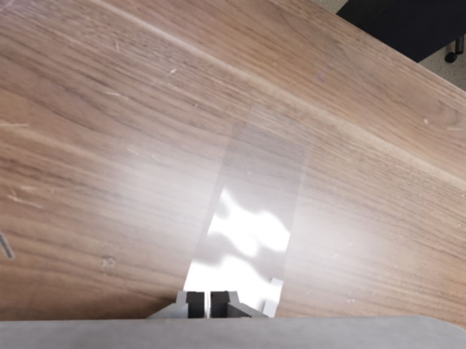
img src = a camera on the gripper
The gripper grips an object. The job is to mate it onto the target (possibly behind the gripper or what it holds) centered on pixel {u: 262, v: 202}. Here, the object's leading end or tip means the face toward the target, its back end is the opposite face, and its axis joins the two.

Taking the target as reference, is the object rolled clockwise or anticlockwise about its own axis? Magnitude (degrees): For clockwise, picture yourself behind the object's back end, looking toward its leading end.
2° anticlockwise
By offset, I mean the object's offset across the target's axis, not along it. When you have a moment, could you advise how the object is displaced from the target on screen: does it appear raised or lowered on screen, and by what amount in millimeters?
Lowered, 14.8 mm
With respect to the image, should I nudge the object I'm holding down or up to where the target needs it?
up
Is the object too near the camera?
Yes
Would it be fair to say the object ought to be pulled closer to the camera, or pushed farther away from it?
pushed
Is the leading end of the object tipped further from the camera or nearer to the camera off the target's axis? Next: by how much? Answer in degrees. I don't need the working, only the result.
1° further
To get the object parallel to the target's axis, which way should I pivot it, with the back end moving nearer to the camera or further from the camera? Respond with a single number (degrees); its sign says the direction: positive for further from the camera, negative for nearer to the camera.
1
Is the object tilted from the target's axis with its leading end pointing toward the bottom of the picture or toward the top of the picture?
Down
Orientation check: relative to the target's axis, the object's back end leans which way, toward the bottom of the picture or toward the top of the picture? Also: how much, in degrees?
8° up
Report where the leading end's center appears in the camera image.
[248, 228]
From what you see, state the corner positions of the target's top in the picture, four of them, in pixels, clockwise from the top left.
[254, 98], [320, 133], [272, 324], [185, 295]
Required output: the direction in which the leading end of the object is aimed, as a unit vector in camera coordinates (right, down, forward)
[-0.30, 0.35, 0.89]
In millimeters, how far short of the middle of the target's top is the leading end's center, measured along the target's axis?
13.3 mm
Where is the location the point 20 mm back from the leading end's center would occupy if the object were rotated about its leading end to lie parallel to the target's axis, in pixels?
[261, 226]
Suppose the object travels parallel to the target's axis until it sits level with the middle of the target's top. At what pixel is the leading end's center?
[241, 229]
